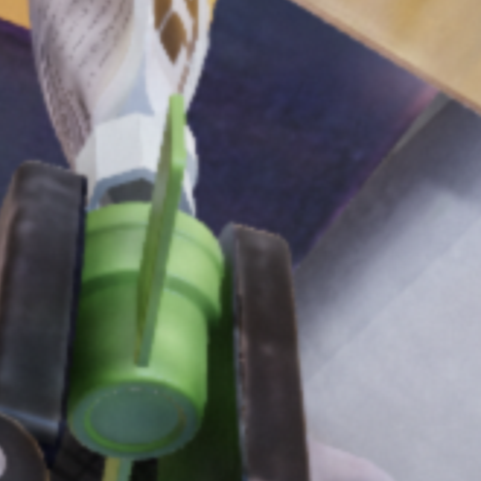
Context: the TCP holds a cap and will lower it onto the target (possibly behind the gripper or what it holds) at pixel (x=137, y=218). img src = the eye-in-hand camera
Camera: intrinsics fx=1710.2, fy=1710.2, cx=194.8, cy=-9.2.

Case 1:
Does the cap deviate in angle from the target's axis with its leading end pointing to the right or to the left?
Right
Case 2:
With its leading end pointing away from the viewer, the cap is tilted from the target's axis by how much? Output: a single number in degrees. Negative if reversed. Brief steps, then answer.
Leading end at [134, 260]
20 mm back along its center line: [136, 422]
If it were straight, that would be at [143, 379]
The difference has a component of 47.3 px away from the viewer
At about 8.78 px/mm, that's 47.3 / 8.78 = 5.4 mm
Its tail end leans asin(5.4 / 20) = 16° that way, so its leading end points toward the viewer
=> -16
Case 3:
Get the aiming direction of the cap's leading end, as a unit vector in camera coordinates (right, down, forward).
[-0.04, -0.64, 0.77]
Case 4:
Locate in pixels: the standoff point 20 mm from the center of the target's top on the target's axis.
[146, 327]
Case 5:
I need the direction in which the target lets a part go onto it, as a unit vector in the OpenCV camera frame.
[-0.07, -0.40, 0.91]
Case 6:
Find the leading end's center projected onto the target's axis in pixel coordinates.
[140, 256]
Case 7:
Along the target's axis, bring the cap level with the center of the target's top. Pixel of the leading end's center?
[131, 222]
